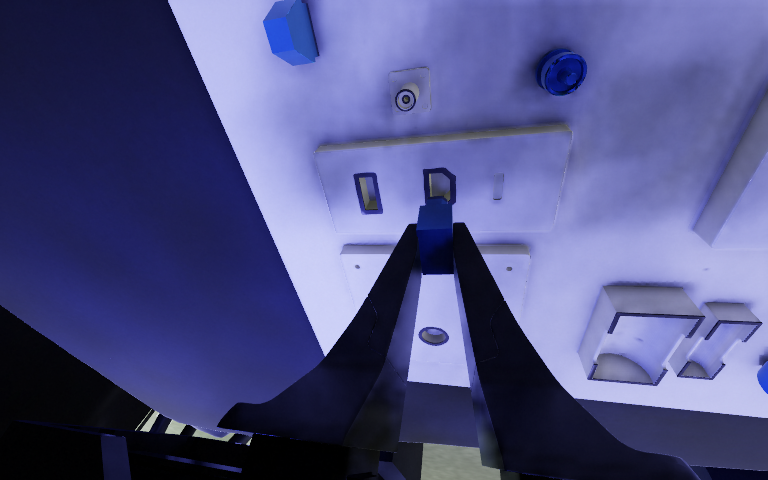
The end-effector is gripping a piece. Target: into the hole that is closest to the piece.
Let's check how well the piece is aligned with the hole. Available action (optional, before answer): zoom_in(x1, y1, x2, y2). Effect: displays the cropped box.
zoom_in(350, 120, 510, 280)
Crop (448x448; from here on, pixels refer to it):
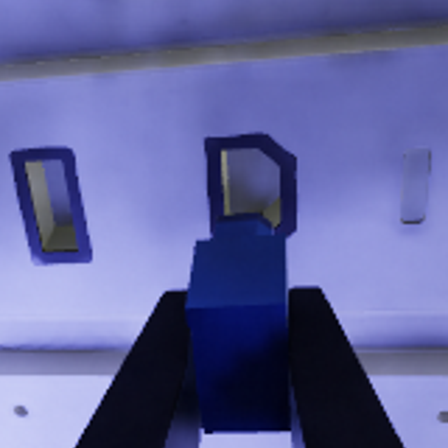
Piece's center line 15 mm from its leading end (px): [245, 319]
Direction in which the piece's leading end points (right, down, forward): [0.17, -0.60, 0.78]
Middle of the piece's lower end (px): [248, 260]
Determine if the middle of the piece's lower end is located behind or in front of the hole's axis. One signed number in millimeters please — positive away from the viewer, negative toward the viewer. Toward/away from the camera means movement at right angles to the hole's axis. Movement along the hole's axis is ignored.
-2.9
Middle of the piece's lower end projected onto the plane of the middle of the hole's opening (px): [255, 182]
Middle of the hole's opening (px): [251, 197]
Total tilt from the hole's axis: 1°
